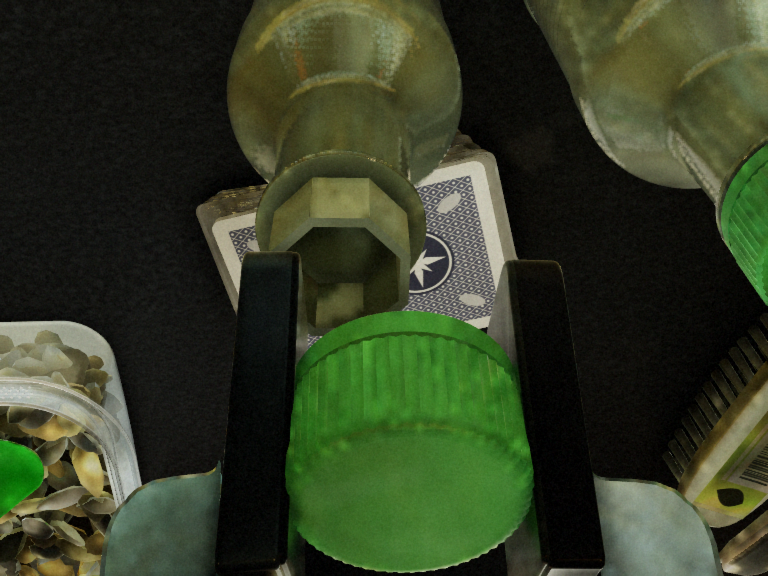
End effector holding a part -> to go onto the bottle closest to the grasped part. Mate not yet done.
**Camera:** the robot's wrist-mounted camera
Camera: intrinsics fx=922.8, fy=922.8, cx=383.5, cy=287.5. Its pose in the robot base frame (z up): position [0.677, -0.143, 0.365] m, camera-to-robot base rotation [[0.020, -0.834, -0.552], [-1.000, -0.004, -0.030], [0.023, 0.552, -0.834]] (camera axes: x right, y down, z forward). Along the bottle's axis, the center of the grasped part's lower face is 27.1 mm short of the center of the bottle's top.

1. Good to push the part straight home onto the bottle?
Not yet. Tilt the part's tail end 7° towards the camera, pivoting on its leading end. Shift the part 8.0 mm left and 1.7 mm away from the camera. Then slide it straight on.
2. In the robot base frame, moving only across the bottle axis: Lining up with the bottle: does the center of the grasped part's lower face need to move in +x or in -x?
-x
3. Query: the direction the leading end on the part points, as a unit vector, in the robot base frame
[0.11, 0.00, -0.99]
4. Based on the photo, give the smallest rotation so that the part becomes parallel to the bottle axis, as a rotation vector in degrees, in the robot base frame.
[0, 7, 0]
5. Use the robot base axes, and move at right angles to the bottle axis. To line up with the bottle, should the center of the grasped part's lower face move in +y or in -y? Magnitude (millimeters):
7.9 mm +y
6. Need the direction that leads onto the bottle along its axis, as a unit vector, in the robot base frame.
[0.00, 0.00, -1.00]
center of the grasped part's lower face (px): x=403, y=394
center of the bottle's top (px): x=338, y=279
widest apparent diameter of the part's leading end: 227 px
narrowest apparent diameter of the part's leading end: 156 px
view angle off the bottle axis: 33°
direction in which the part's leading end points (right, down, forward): [-0.02, -0.64, 0.76]
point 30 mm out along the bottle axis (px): x=334, y=423
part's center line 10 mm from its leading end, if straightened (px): x=407, y=455
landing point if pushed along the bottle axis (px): x=395, y=268
